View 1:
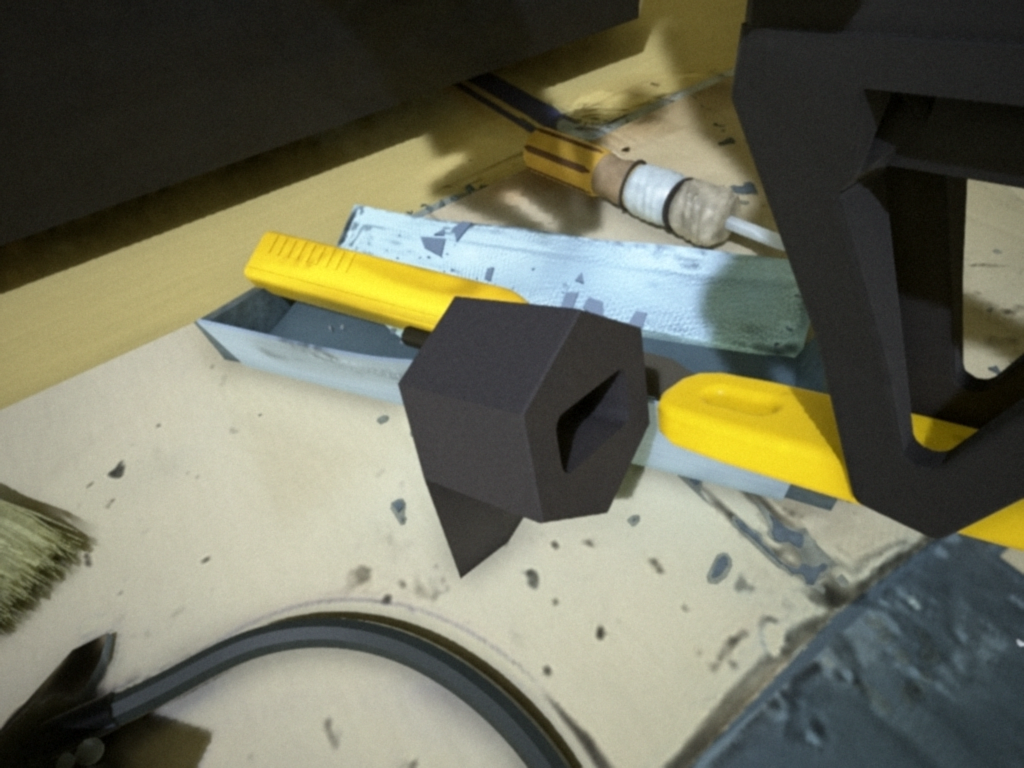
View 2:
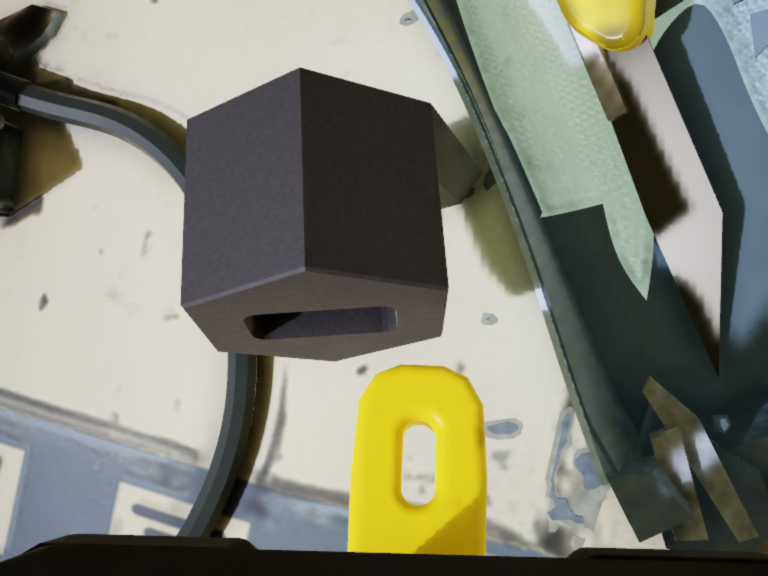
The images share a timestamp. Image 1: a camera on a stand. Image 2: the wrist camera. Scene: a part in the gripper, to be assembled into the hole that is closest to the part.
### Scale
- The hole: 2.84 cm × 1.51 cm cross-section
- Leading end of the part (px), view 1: [672, 400]
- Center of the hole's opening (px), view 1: [595, 419]
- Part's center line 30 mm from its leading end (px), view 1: [796, 433]
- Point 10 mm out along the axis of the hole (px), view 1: [633, 428]
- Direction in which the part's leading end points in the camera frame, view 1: [-0.68, -0.21, 0.71]
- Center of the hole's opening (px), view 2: [322, 323]
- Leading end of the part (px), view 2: [422, 369]
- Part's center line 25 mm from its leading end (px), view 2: [417, 506]
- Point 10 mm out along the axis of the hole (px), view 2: [324, 375]
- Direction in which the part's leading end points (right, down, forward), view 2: [0.05, -0.93, 0.36]
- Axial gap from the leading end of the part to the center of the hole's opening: 9.5 mm
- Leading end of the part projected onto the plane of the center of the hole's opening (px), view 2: [418, 321]
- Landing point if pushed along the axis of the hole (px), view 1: [637, 394]

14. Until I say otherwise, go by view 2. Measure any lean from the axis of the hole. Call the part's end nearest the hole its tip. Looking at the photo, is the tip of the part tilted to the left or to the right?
To the right.

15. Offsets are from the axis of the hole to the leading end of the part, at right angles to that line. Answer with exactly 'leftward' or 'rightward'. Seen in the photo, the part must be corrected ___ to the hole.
leftward

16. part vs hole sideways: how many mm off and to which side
18.3 mm, right

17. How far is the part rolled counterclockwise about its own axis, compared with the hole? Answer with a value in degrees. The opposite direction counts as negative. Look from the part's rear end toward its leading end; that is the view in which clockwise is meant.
0

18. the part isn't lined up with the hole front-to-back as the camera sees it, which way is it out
back, away from the camera

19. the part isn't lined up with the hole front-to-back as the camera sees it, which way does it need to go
forward, toward the camera

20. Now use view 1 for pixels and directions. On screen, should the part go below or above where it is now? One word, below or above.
below

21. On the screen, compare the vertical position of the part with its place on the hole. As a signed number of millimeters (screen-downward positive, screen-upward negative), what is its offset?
-8.0 mm
